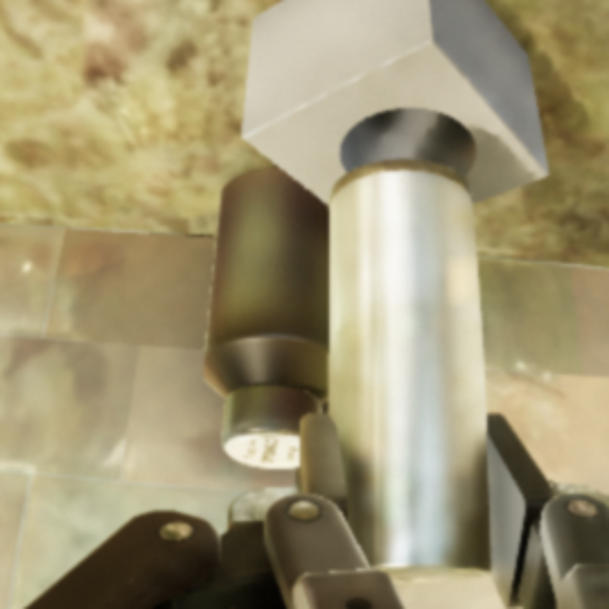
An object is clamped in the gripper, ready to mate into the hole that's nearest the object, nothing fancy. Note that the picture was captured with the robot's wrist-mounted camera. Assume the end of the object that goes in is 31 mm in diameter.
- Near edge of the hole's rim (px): (406, 107)
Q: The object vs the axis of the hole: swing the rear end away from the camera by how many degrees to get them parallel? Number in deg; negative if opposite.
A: -7
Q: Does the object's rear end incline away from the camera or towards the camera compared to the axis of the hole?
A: Away
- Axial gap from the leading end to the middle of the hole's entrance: 20.5 mm
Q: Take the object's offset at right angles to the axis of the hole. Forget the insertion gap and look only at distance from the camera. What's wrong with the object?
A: Too close to the camera.
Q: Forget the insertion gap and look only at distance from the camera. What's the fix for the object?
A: Move it away from the camera.
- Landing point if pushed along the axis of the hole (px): (397, 126)
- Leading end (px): (400, 197)
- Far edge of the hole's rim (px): (409, 196)
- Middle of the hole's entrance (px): (408, 154)
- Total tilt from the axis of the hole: 7°
